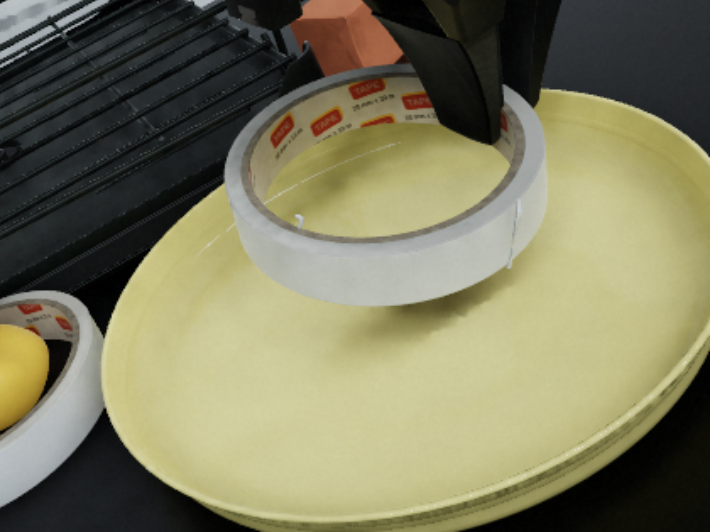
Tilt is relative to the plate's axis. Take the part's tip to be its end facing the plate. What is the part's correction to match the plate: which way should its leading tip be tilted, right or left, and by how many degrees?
Right, 9 degrees

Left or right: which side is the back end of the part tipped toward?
Right

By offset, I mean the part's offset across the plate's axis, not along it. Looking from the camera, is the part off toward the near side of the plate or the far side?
Far side

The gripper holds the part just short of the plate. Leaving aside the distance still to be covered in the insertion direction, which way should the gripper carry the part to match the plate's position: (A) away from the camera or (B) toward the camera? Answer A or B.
B

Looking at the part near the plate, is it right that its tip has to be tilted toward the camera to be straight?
Yes

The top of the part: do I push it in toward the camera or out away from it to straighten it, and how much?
Out away from the camera, 8 degrees

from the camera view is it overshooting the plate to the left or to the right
to the right
